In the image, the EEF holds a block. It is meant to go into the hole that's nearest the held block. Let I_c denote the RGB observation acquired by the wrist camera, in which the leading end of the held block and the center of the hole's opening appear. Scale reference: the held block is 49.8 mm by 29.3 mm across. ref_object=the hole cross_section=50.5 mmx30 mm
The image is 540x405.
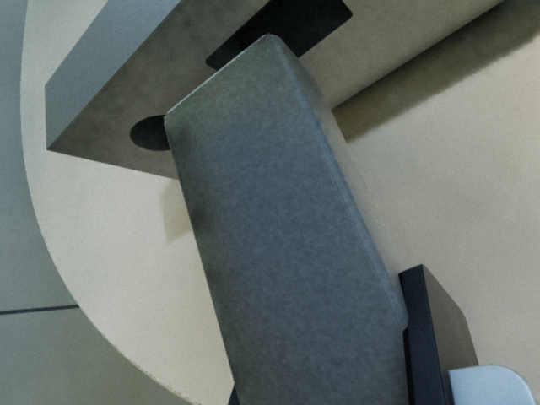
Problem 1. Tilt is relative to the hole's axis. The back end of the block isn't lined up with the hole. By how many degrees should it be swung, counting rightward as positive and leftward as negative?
-5°
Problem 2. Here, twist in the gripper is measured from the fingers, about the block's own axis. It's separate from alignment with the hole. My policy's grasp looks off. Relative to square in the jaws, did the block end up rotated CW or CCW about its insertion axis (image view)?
CW
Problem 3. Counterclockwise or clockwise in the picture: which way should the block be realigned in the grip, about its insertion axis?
counterclockwise
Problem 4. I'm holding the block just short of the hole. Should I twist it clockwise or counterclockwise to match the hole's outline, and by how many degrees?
Counterclockwise, 8 degrees.
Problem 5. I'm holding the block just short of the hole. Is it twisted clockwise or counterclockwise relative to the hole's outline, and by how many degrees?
Clockwise, 8 degrees.
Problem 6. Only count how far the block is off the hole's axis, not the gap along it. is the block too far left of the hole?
yes
